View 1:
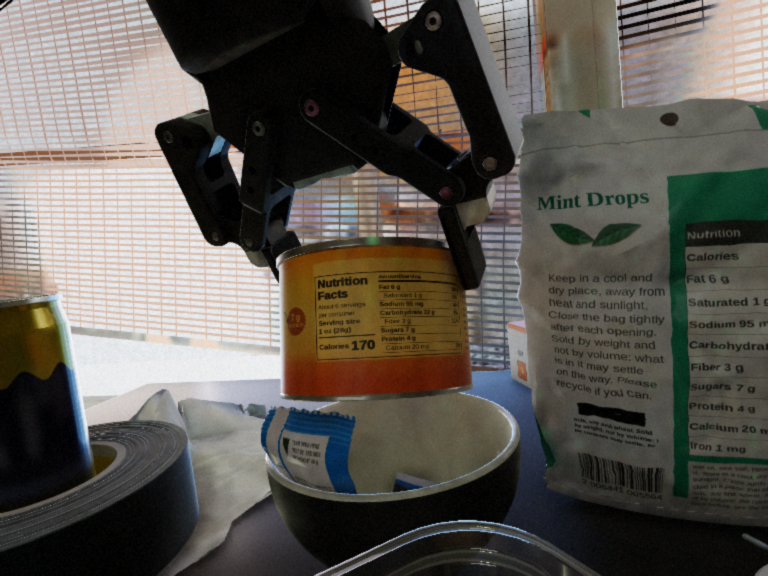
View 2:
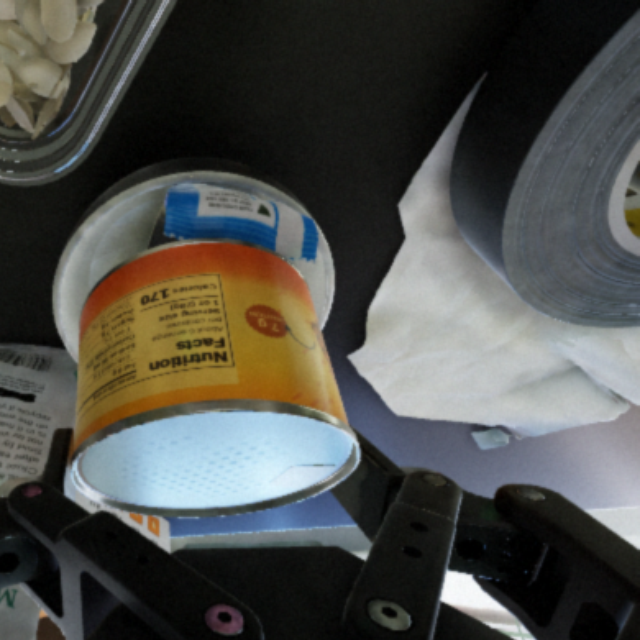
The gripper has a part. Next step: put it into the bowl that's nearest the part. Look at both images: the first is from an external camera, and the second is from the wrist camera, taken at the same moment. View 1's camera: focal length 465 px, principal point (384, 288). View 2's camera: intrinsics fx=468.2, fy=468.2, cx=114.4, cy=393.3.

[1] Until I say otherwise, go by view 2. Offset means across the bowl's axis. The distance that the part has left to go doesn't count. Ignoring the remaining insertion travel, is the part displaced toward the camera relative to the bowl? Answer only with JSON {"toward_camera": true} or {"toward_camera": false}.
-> {"toward_camera": true}
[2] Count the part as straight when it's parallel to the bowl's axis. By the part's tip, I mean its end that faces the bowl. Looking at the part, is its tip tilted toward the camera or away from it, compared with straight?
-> toward
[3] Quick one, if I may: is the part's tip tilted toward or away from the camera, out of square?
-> Toward
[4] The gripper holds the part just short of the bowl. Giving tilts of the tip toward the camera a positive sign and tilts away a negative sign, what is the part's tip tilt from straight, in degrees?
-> +13.8°
